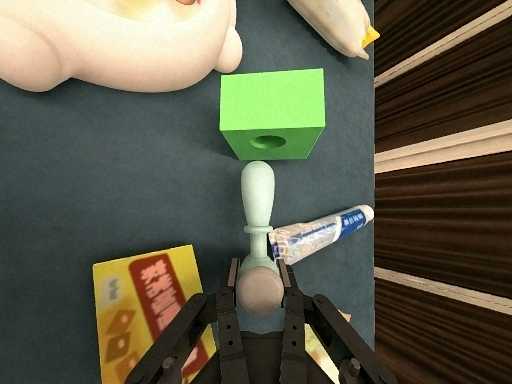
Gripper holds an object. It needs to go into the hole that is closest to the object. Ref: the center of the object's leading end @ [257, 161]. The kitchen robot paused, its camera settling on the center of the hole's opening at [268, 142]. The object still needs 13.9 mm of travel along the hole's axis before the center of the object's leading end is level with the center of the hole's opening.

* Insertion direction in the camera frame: [0.01, -0.99, 0.12]
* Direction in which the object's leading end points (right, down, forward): [-0.01, -0.99, 0.14]
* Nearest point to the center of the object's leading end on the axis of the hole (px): [268, 157]
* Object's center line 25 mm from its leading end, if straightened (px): [257, 186]
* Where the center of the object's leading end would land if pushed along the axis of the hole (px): [257, 147]

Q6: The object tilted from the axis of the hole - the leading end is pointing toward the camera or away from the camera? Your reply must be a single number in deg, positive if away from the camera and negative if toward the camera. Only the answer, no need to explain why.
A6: +1.4

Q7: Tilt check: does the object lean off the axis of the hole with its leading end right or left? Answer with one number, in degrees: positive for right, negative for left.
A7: -0.7

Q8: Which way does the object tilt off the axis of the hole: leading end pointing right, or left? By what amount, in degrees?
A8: 0.7° left

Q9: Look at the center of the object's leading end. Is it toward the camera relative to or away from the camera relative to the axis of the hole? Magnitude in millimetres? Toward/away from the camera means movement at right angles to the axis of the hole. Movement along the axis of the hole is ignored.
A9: Hard to tell from this view: probably between 11.0 mm away and 21.0 mm away. I'd look again from closer, or from another side.
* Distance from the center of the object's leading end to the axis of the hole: 16.4 mm
